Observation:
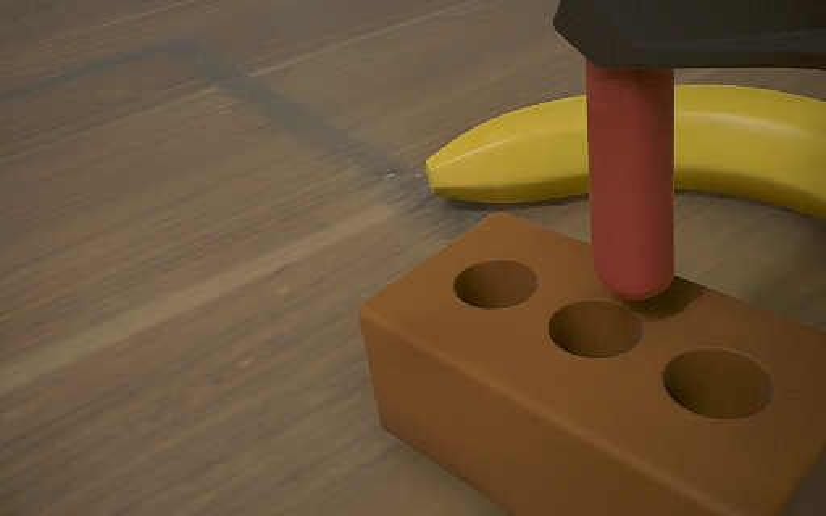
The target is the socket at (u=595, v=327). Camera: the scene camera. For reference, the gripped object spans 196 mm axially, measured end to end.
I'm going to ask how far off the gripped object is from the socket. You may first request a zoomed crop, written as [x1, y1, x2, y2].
[426, 20, 826, 420]
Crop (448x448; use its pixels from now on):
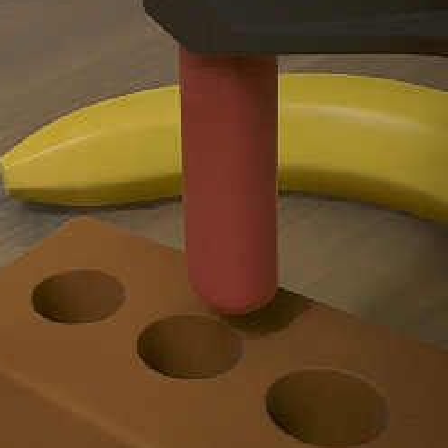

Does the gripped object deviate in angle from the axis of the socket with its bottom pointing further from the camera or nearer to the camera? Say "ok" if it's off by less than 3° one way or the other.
ok

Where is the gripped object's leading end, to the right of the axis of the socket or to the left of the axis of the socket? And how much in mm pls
7.6 mm right

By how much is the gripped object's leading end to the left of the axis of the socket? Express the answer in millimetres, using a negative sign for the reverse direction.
-7.6
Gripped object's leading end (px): [231, 300]
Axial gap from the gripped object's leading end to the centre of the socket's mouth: 6.1 mm
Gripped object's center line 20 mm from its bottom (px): [236, 213]
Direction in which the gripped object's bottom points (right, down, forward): [0.11, 0.81, 0.58]
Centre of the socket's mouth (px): [189, 344]
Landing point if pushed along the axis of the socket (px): [230, 325]

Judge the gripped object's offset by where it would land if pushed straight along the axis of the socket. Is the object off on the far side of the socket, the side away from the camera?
Yes

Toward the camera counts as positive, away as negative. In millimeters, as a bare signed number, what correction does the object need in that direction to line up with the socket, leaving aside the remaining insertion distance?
6.5
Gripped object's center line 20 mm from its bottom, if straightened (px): [235, 212]
